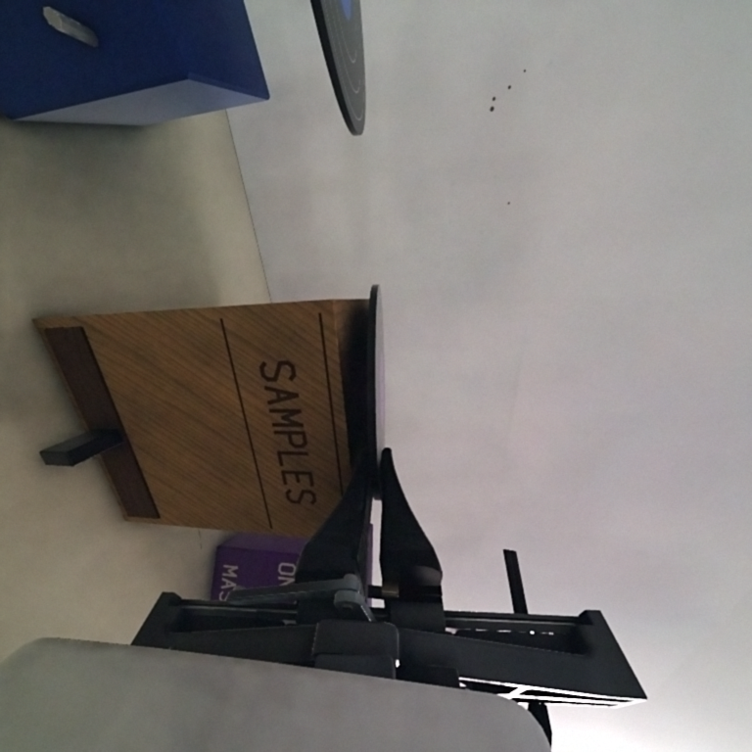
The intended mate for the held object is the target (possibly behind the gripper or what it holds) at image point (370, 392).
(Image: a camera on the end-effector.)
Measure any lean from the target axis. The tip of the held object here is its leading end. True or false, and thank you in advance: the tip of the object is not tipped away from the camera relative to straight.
True
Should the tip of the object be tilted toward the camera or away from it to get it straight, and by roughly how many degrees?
Away from the camera, 5°
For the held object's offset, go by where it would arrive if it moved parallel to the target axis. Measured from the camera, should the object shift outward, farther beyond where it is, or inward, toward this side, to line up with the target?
Outward
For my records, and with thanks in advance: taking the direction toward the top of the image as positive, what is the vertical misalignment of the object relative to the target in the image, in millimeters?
+1.8 mm
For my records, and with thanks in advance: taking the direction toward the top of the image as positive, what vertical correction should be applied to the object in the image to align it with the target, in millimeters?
-1.8 mm
